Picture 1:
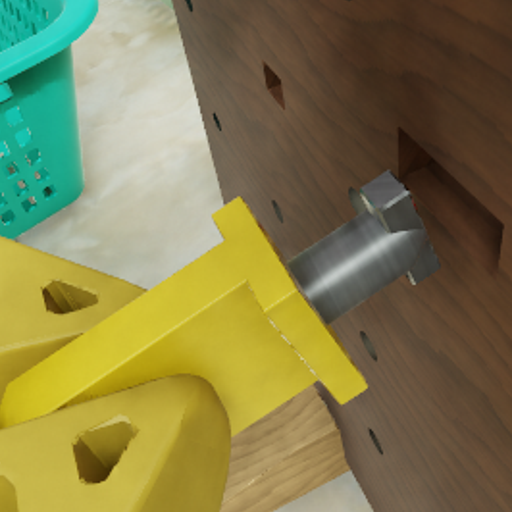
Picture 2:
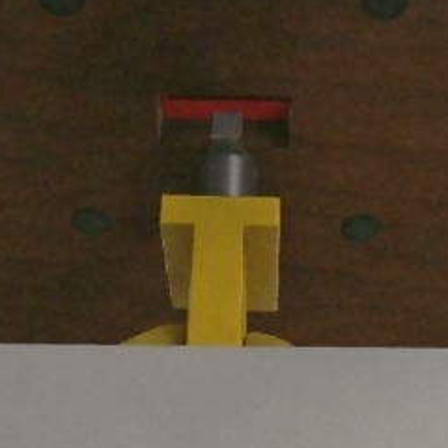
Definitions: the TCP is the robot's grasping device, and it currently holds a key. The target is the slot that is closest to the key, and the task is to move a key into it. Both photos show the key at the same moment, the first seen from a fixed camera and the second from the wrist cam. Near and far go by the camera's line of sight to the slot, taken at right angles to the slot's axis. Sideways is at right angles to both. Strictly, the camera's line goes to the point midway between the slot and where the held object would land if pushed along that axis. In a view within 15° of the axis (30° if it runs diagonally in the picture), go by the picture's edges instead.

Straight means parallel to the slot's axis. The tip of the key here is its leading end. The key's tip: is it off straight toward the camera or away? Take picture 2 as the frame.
Toward, by 15.5°.
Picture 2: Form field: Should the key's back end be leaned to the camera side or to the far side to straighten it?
The back end should be leaned 15.5° to the camera side.
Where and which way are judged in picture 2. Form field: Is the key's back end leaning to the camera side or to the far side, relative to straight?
The back end leans 15.5° to the far side.
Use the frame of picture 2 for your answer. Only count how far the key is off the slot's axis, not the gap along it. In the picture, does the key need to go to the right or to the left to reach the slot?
It needs to go to the left.
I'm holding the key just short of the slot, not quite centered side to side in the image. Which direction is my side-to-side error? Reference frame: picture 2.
Rightward.
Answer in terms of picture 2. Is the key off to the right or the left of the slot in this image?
The right
